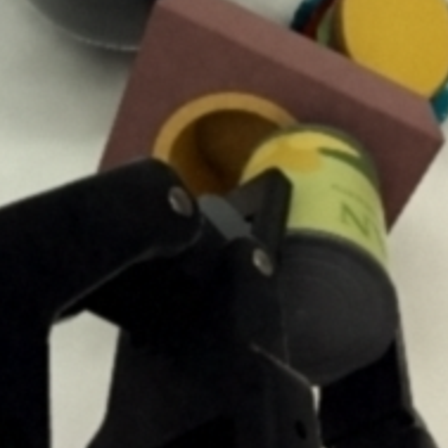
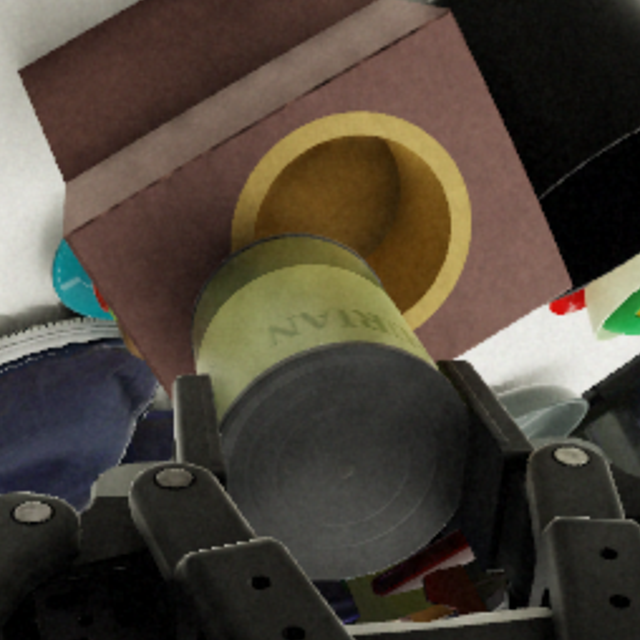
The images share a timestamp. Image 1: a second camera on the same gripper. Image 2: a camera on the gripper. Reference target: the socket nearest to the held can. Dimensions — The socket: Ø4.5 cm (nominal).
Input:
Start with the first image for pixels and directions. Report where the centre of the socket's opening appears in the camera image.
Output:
[236, 176]
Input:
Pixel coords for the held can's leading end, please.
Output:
[309, 188]
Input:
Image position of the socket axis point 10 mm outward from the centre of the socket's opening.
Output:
[230, 189]
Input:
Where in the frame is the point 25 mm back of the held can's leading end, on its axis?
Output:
[306, 230]
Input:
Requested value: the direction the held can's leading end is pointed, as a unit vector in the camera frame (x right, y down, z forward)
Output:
[0.02, -0.46, 0.89]
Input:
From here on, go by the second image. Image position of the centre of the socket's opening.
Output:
[355, 236]
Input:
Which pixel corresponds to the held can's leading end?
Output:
[290, 328]
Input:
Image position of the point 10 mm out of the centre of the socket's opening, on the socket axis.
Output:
[367, 250]
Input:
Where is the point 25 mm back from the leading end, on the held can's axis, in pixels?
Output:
[309, 377]
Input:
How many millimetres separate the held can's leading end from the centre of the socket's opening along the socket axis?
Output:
4.9 mm
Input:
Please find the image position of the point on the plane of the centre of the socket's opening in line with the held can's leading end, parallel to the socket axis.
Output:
[286, 320]
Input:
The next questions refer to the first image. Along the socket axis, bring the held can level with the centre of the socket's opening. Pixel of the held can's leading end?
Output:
[310, 181]
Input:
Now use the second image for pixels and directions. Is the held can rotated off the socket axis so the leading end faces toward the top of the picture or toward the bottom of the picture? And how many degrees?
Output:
0°
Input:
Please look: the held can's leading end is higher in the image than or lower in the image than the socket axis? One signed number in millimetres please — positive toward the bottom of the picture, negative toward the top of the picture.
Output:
19.1
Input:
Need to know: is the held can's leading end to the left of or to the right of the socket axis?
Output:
Left
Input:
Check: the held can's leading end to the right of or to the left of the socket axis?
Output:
Left
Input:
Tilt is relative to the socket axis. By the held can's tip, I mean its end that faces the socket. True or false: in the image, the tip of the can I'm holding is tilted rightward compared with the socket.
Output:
True
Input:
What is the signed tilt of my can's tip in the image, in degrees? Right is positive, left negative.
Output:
3°
